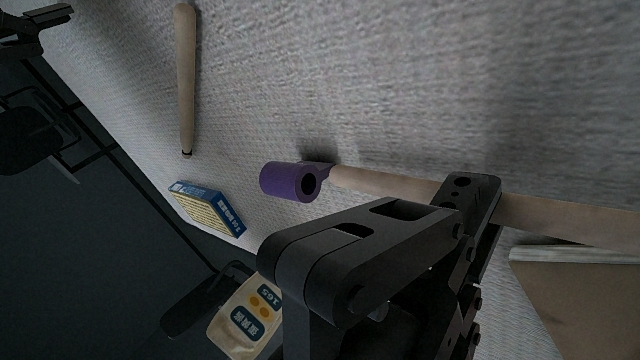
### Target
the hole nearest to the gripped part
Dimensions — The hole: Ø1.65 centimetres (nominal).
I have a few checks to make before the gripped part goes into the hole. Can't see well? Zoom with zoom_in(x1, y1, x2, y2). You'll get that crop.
zoom_in(270, 90, 420, 240)
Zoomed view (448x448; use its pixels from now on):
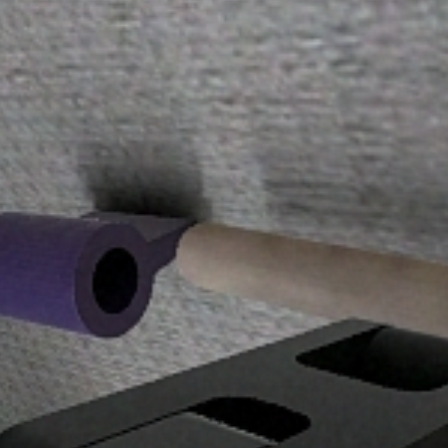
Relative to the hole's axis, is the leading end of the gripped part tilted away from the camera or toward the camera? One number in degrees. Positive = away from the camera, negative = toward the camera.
4
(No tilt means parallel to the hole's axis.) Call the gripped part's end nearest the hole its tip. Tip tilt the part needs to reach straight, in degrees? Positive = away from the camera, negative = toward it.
-4°
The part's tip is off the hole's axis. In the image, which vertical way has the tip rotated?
Up
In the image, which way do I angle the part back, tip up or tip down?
Tip down
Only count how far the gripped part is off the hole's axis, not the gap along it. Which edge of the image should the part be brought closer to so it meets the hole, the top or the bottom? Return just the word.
bottom
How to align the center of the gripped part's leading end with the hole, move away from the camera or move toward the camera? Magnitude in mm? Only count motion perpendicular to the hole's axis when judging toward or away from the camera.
Toward, 2.5 mm
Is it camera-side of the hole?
No.
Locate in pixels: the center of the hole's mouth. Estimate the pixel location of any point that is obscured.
(116, 280)
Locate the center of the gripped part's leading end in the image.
(190, 251)
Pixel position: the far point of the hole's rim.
(138, 283)
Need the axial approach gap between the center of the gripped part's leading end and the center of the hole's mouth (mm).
19.9 mm
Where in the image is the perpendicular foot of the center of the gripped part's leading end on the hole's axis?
(178, 290)
